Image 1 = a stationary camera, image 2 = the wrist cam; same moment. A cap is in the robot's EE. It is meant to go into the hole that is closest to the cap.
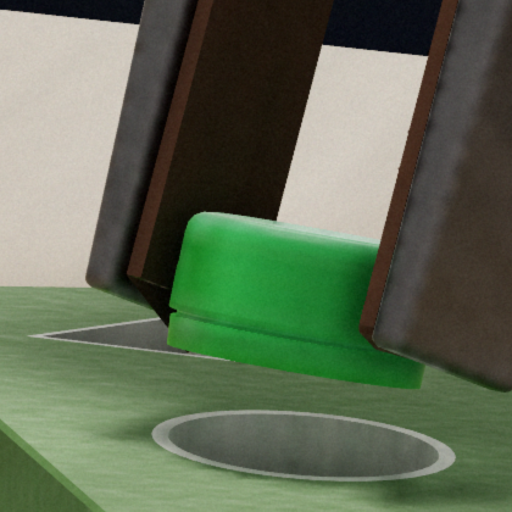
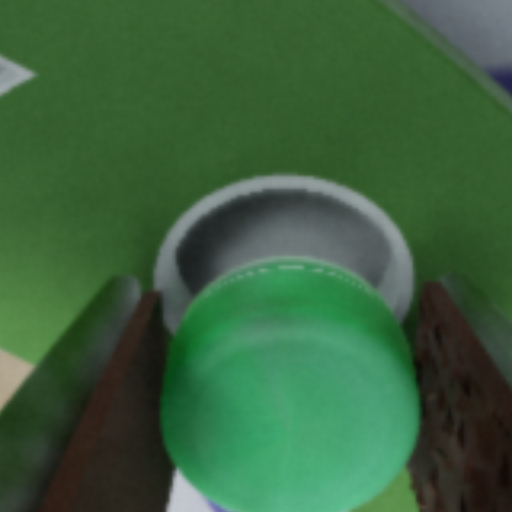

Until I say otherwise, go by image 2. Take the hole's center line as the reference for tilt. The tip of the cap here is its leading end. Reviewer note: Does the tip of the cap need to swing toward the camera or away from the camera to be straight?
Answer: The tip needs to swing 11° toward the camera.
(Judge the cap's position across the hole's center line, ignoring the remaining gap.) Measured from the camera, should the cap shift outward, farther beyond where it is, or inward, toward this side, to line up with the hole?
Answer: Inward
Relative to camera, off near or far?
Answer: Far
